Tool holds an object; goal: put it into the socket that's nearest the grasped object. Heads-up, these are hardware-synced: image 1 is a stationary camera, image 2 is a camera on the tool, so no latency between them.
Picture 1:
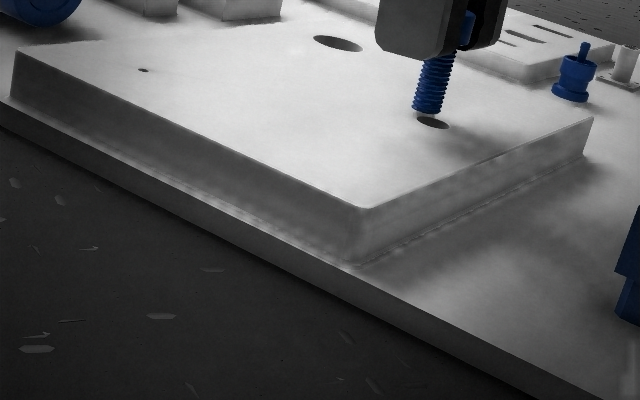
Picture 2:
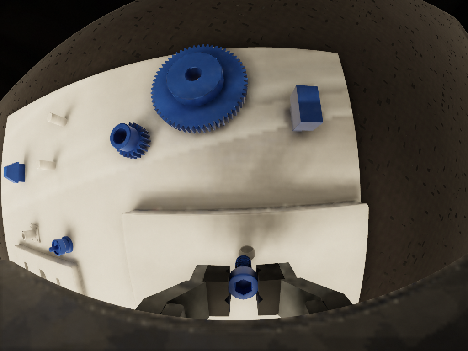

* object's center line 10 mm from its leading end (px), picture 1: [434, 75]
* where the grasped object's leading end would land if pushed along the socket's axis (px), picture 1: [423, 116]
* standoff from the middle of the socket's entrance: 2 mm
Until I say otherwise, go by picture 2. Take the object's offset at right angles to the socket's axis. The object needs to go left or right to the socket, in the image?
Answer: Right
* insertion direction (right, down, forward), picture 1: [-0.23, 0.90, 0.36]
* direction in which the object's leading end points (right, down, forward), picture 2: [0.04, 0.04, 1.00]
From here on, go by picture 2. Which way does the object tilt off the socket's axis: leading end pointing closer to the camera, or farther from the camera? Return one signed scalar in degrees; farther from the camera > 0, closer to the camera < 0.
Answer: -1
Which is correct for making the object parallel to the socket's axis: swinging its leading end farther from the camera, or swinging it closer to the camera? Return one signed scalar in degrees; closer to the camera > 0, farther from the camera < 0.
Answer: -1
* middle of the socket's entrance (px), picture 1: [433, 122]
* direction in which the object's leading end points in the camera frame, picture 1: [-0.22, 0.91, 0.35]
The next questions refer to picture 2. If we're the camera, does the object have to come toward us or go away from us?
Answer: toward us
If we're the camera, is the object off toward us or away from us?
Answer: away from us
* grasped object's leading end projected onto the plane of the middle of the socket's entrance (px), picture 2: [243, 260]
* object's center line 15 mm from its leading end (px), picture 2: [243, 273]
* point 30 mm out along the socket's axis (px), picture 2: [248, 277]
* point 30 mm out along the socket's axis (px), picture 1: [464, 15]
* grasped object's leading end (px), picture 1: [425, 109]
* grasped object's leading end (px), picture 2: [243, 261]
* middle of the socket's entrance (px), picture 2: [247, 253]
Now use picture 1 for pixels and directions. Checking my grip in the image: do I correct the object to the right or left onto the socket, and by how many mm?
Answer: Right, 3 mm
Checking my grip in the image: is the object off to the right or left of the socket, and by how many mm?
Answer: Left, 3 mm
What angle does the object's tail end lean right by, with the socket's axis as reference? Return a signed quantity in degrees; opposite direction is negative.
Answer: -1
